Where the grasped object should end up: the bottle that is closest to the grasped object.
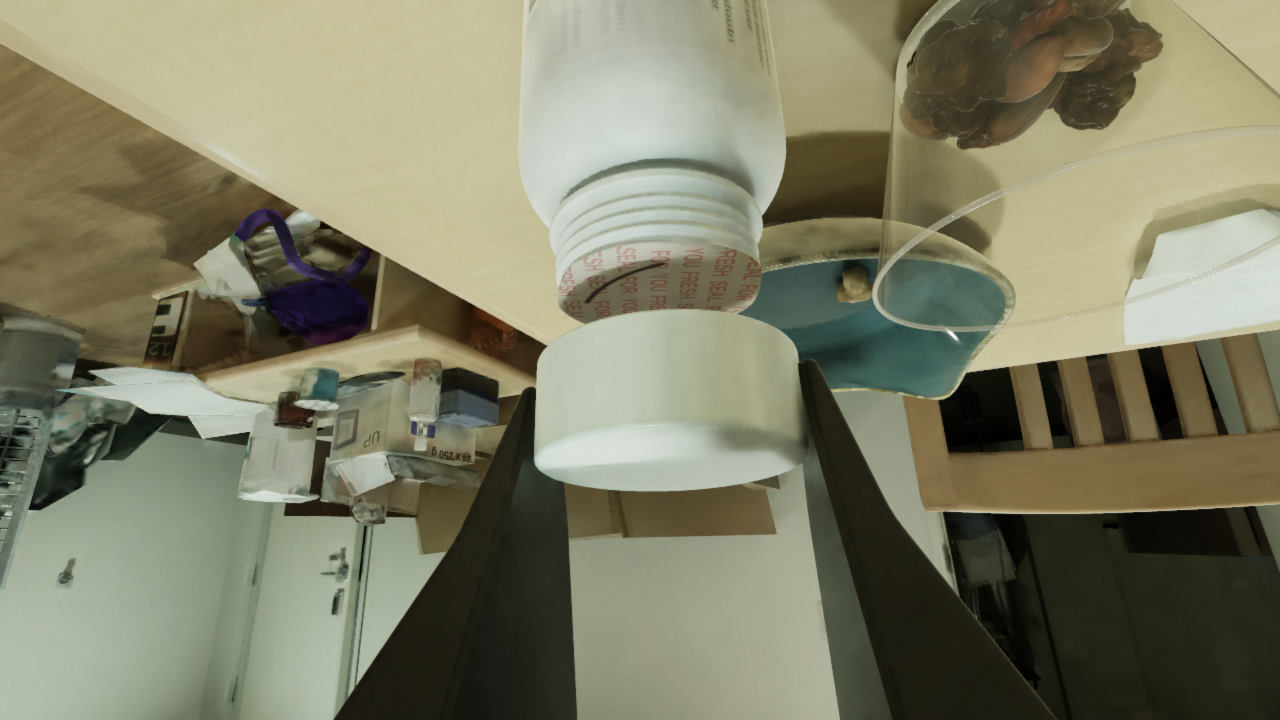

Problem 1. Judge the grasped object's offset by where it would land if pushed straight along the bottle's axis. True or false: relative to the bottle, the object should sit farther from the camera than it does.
False
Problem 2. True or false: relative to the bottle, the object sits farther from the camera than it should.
True
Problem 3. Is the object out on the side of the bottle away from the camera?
Yes
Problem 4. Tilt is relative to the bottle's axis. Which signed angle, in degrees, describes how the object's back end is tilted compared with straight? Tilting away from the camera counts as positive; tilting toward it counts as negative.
-5°
